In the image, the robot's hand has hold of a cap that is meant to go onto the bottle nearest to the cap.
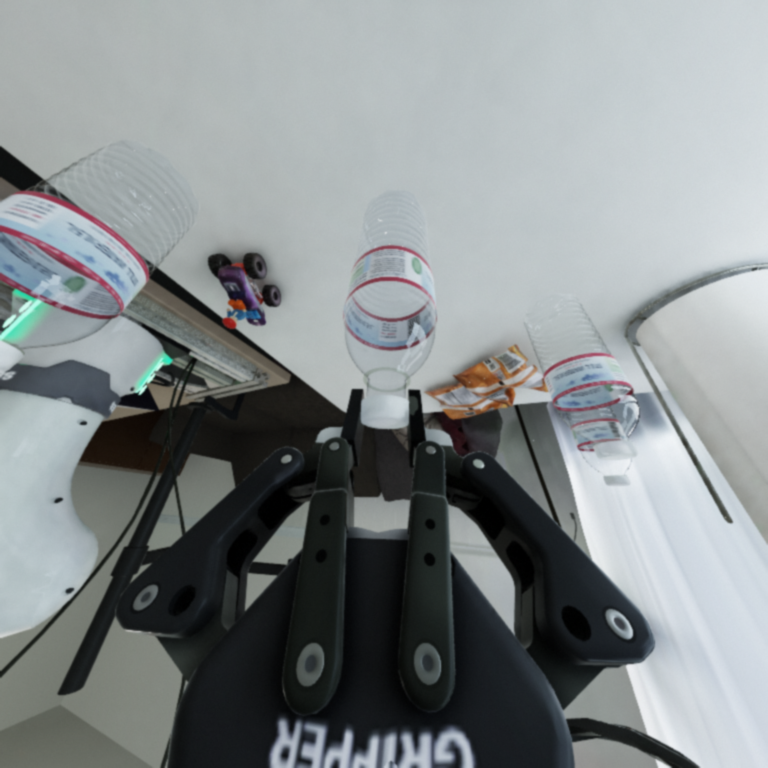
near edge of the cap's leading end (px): (386, 394)
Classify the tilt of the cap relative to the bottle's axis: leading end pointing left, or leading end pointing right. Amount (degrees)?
left, 1°
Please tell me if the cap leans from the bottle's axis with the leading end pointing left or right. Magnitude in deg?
left, 1°
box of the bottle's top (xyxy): [366, 387, 405, 404]
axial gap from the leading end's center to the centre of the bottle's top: 0.33 cm
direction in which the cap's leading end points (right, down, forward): [0.04, -0.91, 0.41]
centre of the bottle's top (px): (385, 396)
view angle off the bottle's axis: 64°
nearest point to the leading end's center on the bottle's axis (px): (385, 401)
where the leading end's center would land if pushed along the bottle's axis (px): (386, 398)
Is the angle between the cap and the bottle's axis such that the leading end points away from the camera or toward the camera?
toward
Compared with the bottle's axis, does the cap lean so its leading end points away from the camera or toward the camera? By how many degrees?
toward, 5°
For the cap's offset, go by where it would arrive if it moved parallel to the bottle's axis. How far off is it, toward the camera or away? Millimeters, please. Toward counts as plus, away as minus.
-2.3 mm
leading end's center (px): (385, 403)
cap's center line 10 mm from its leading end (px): (385, 420)
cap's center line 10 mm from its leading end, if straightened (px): (384, 420)
